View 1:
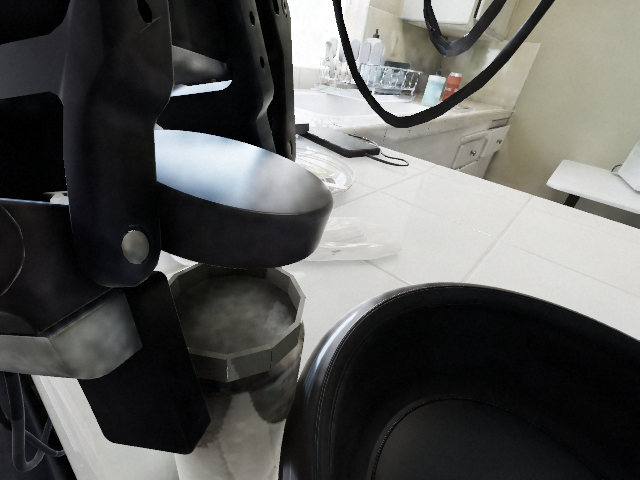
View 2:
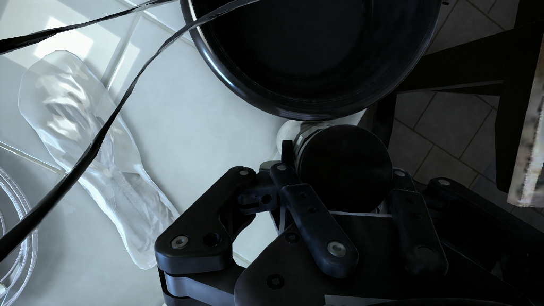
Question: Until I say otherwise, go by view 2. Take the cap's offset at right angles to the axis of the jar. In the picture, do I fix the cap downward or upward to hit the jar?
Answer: Fix it upward in the picture.
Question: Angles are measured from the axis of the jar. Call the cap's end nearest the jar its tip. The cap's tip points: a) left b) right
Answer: b
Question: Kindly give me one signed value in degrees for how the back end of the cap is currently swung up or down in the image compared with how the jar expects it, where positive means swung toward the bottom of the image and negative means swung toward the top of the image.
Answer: -9.9°
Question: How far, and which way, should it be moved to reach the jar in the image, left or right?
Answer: 1.3 mm right
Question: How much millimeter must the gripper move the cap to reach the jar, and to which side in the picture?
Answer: 1.3 mm to the right
